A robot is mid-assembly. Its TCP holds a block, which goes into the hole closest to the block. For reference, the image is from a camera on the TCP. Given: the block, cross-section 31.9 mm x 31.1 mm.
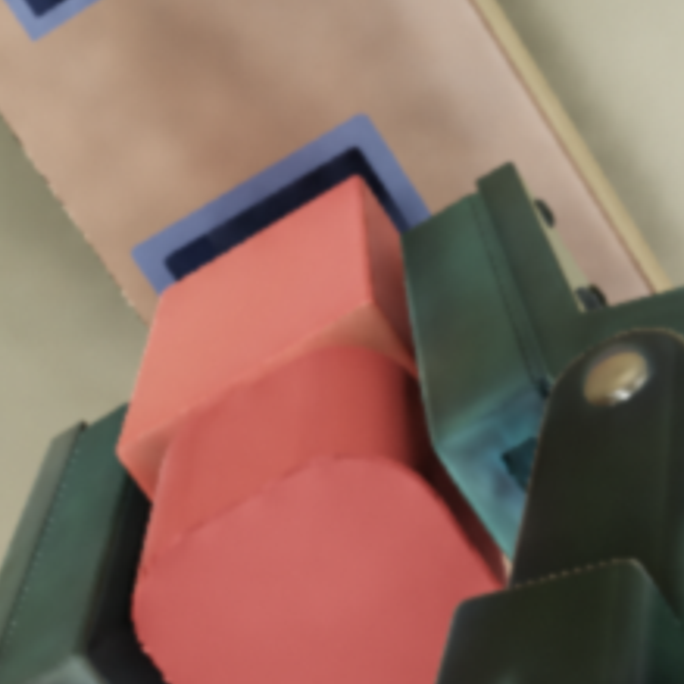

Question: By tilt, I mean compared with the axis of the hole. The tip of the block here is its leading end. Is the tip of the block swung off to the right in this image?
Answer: No.
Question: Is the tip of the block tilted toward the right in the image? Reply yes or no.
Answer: no
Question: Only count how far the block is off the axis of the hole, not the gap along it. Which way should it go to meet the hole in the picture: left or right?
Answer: Left
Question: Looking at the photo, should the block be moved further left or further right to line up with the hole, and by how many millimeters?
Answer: Further left, 1.0 mm
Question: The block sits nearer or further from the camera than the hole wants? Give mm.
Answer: Further, 1.4 mm.
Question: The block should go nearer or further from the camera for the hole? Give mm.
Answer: Nearer, 1.4 mm.
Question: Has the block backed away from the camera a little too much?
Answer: Yes
